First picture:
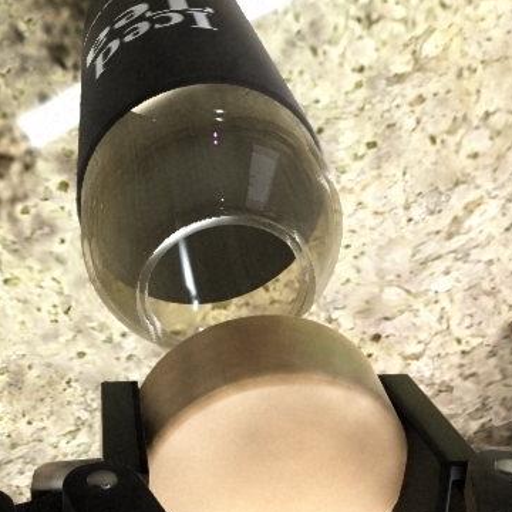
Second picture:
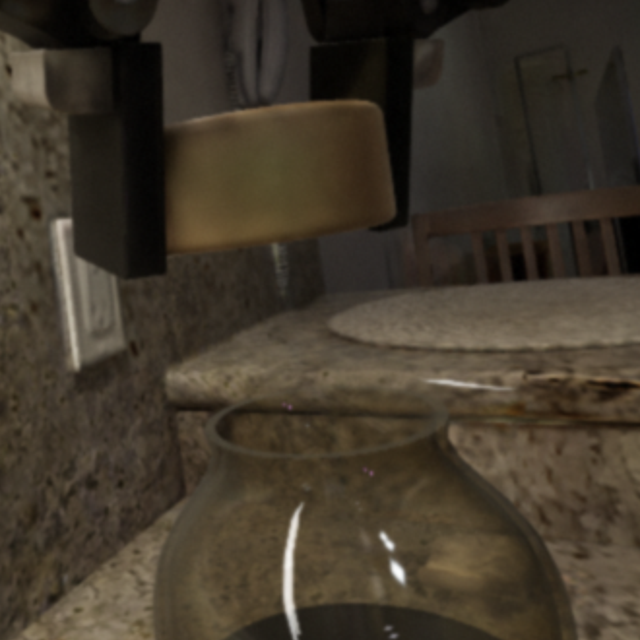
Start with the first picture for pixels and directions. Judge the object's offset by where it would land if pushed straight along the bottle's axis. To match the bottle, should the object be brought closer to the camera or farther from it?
Closer
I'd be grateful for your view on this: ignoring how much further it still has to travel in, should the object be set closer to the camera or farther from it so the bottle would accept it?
closer
